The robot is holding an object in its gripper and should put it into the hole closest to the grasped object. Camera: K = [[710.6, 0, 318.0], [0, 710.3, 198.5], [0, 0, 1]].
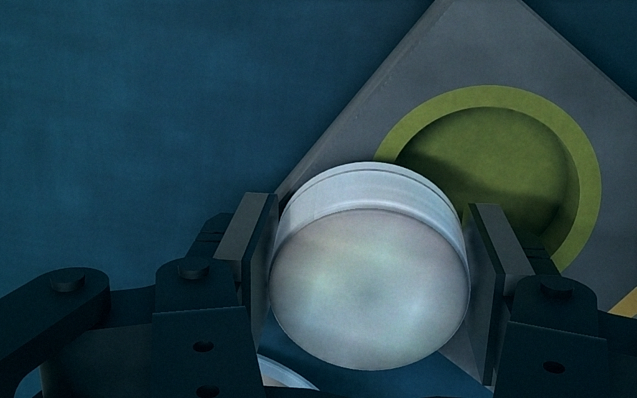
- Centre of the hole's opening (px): [481, 200]
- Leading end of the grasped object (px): [369, 244]
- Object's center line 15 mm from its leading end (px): [368, 284]
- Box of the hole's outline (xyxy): [385, 107, 579, 285]
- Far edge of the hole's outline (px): [492, 284]
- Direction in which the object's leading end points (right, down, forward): [0.07, -0.48, 0.87]
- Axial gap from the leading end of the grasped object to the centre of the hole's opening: 3.0 mm
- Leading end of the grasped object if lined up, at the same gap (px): [482, 205]
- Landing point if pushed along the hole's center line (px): [369, 239]
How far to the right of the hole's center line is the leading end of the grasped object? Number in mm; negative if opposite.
-25.5
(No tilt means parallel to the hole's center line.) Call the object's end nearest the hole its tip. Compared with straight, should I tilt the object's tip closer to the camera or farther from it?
Farther from the camera.
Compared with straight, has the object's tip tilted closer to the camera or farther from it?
Closer to the camera.
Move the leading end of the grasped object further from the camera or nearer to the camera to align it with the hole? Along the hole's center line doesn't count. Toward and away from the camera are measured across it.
Nearer
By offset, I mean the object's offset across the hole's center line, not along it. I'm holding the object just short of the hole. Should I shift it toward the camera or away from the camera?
I should shift it toward the camera.
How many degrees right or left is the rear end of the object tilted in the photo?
2° left.
